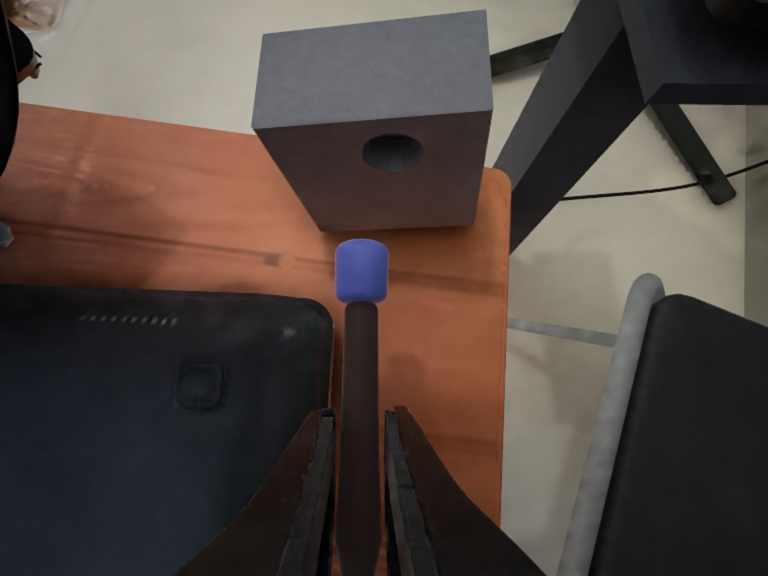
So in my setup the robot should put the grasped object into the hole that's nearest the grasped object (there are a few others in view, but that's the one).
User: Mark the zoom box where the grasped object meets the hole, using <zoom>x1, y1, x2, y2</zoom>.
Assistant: <zoom>190, 10, 610, 430</zoom>
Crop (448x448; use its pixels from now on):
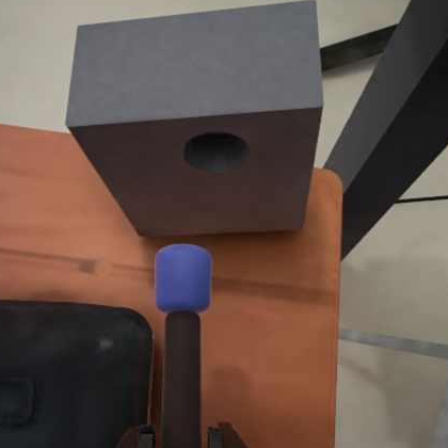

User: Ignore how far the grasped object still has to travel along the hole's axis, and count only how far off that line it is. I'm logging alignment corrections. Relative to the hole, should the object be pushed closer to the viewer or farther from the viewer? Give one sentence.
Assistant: It should be pushed farther from the viewer.

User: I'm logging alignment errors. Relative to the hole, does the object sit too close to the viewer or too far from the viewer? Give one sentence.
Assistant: It sits too close to the viewer.

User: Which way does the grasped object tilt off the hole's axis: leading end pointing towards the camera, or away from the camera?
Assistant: towards

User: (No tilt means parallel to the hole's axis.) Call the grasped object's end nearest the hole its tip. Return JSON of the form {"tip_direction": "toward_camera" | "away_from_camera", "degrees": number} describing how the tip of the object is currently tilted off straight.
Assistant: {"tip_direction": "toward_camera", "degrees": 7.0}

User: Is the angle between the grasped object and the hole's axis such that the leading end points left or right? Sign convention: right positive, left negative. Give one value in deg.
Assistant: -0.8

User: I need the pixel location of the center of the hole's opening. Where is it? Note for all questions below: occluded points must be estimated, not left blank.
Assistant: [216, 153]

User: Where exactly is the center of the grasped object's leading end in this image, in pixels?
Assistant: [183, 249]

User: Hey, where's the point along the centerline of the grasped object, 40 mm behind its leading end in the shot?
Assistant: [181, 428]

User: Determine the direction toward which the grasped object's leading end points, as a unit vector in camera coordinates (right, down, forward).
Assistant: [0.00, -0.98, 0.18]

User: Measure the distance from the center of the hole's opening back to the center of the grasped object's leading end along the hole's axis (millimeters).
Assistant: 28.9 mm

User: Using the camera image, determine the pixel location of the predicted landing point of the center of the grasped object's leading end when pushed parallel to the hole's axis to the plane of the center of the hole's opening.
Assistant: [187, 141]

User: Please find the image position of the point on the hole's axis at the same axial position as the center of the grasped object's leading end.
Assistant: [215, 257]

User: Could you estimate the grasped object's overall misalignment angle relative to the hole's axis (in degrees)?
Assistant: 7.0°
